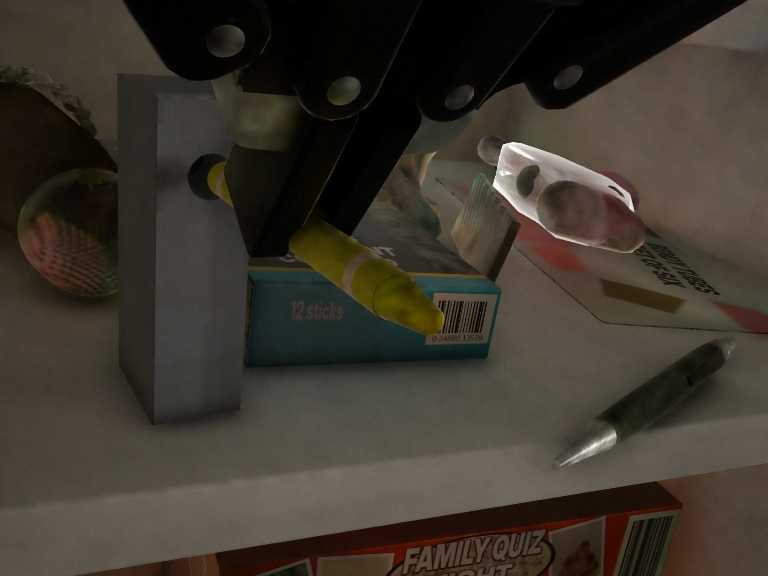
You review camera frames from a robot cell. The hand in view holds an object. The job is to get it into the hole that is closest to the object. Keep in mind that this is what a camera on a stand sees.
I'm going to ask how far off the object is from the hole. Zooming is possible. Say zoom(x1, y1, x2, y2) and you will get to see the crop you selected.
zoom(150, 120, 270, 240)
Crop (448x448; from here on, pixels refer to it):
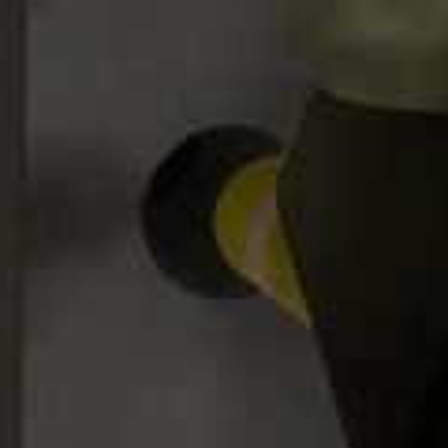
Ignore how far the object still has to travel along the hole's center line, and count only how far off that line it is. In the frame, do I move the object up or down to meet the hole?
down
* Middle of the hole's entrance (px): [230, 213]
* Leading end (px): [267, 211]
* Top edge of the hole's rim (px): [221, 124]
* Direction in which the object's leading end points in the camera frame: [-0.51, -0.35, 0.79]
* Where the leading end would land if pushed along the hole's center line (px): [229, 185]
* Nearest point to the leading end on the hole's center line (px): [268, 241]
